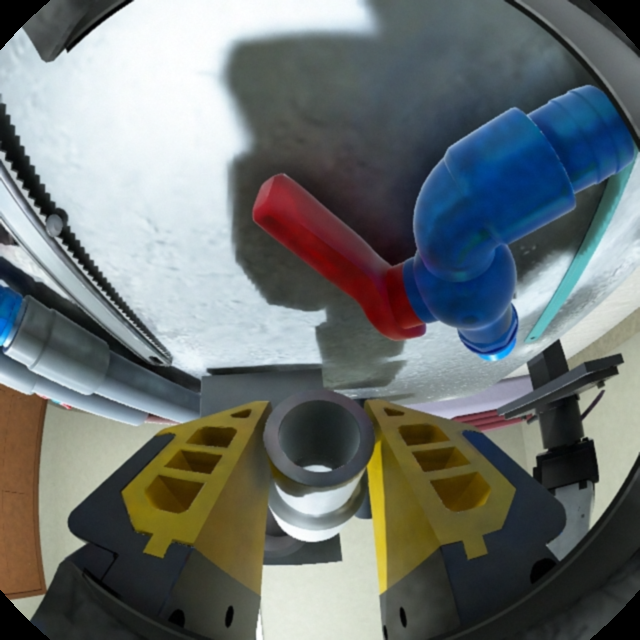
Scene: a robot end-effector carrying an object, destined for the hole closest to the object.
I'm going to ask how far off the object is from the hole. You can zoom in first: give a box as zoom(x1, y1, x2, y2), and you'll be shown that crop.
zoom(220, 300, 560, 640)
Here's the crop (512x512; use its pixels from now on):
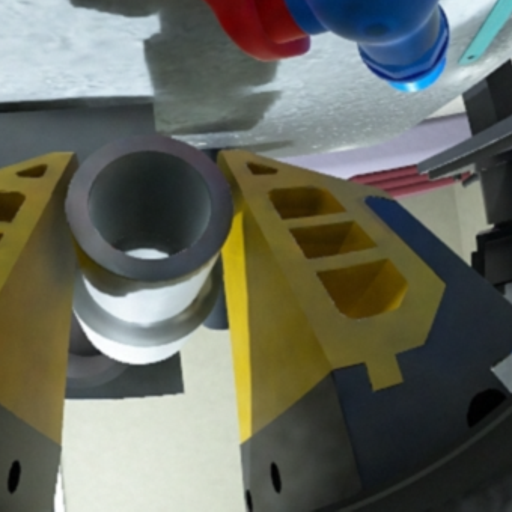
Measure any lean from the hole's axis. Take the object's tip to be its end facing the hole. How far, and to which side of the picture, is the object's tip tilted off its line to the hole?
2° to the left
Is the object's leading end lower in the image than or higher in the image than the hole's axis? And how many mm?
10 mm higher
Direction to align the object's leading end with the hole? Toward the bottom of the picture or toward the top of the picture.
down
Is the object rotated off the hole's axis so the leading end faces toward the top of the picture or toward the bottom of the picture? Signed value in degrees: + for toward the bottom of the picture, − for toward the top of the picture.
22
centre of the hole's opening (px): (72, 327)
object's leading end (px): (139, 308)
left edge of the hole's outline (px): (17, 321)
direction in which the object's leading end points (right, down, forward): [-0.05, 0.76, 0.64]
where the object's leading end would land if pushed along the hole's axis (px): (139, 304)
